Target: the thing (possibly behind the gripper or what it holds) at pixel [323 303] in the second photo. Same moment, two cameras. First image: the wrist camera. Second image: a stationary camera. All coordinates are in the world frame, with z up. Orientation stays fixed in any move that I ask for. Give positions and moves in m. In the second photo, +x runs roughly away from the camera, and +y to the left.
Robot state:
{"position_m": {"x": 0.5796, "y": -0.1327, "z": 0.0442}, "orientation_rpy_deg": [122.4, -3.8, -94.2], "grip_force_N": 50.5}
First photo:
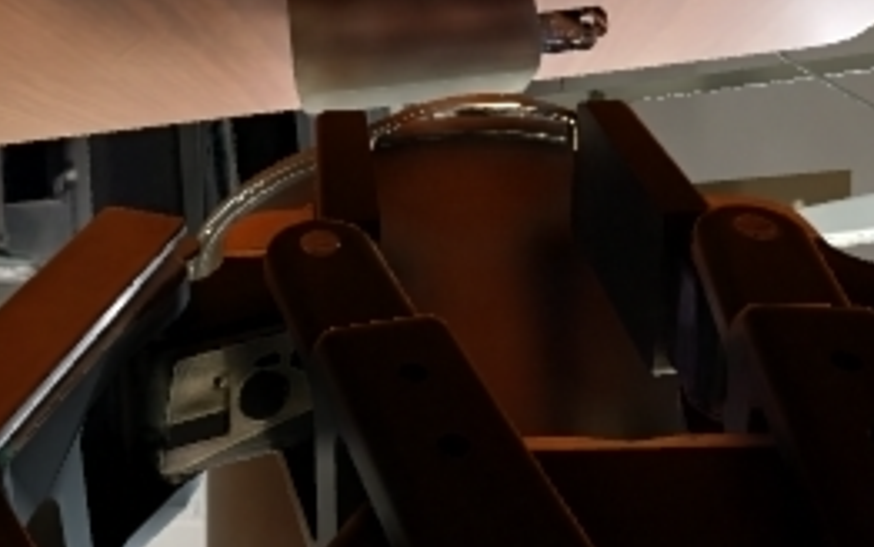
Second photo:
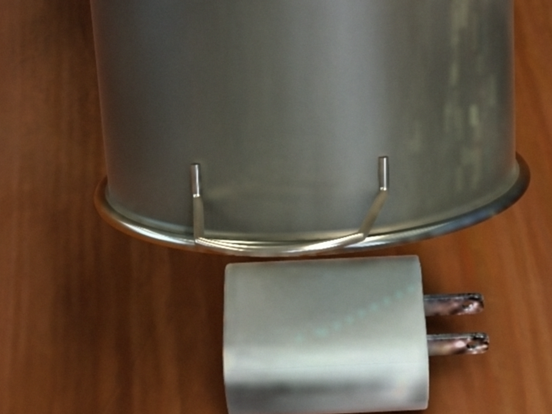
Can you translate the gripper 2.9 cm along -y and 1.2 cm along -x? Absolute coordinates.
{"x": 0.5676, "y": -0.1617, "z": 0.0442}

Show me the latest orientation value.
[122.4, -3.8, -94.2]
